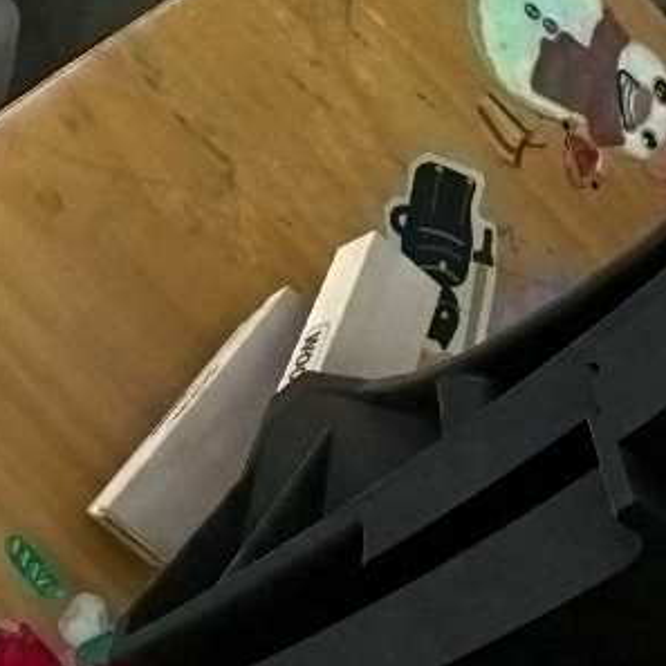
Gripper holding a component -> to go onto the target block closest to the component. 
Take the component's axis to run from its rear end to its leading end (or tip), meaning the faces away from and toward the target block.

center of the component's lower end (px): (324, 397)
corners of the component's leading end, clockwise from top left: (337, 247), (405, 302), (308, 565), (220, 514)
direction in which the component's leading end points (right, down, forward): [-0.60, 0.38, 0.71]
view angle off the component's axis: 39°
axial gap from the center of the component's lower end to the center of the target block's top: 21 mm
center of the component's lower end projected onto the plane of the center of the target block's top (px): (292, 407)
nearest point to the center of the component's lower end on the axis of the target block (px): (264, 415)

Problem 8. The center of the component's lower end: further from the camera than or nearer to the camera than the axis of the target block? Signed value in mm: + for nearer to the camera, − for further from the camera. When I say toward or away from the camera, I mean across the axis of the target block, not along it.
-15

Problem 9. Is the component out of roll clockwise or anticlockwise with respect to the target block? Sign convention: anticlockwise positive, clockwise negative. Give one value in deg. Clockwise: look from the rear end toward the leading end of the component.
+10

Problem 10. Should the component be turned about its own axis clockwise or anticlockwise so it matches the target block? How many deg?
clockwise, 10°

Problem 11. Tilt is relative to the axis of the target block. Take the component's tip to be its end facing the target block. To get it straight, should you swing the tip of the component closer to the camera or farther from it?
farther

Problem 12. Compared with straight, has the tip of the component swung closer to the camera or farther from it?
closer
